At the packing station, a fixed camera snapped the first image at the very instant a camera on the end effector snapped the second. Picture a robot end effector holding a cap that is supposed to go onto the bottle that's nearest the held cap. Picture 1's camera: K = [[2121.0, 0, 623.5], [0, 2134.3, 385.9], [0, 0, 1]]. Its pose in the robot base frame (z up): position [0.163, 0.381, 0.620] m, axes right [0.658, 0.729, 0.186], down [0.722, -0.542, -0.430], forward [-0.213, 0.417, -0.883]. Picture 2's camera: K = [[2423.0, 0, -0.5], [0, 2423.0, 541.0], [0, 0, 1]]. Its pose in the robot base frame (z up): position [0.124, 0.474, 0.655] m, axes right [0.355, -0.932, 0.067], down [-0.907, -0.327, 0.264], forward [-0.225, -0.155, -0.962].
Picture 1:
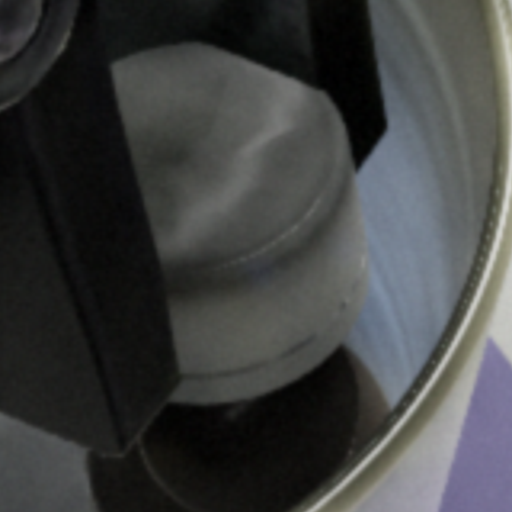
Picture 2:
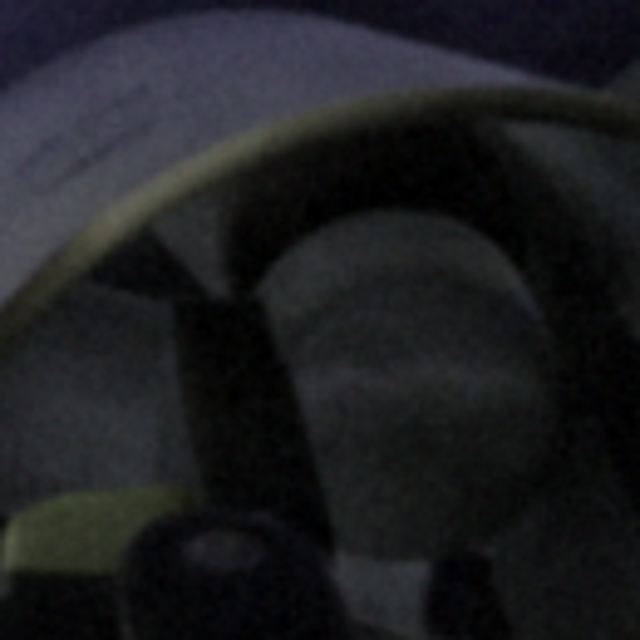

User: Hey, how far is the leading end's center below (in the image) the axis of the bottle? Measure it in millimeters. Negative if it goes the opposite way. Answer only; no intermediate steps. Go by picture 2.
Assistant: 4.7
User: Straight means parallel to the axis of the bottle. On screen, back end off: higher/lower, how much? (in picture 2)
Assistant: Lower, 12.8°
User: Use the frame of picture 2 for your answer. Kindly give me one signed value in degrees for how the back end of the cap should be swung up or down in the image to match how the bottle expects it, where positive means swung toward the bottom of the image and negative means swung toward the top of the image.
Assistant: -12.8°
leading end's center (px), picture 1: [218, 280]
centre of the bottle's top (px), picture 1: [248, 398]
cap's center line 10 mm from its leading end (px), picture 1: [196, 189]
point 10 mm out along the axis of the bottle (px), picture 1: [253, 336]
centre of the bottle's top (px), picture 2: [405, 265]
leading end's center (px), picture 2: [385, 349]
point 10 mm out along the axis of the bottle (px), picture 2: [437, 287]
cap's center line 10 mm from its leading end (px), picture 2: [407, 408]
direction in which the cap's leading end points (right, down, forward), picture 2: [-0.01, -0.47, 0.88]
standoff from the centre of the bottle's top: 8.3 mm
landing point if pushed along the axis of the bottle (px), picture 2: [360, 328]
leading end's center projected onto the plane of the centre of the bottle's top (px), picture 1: [216, 334]
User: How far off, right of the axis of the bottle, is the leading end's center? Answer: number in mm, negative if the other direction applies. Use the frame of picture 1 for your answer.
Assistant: -2.6
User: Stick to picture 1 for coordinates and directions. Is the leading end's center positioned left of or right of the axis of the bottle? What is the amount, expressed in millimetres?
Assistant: left, 2.6 mm
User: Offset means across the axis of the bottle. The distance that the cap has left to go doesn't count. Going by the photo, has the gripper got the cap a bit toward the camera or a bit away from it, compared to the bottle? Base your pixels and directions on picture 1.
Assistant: A bit away from the camera, 5.1 mm.
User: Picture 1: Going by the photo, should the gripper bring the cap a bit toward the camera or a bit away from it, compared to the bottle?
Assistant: A bit toward the camera, 5.1 mm.
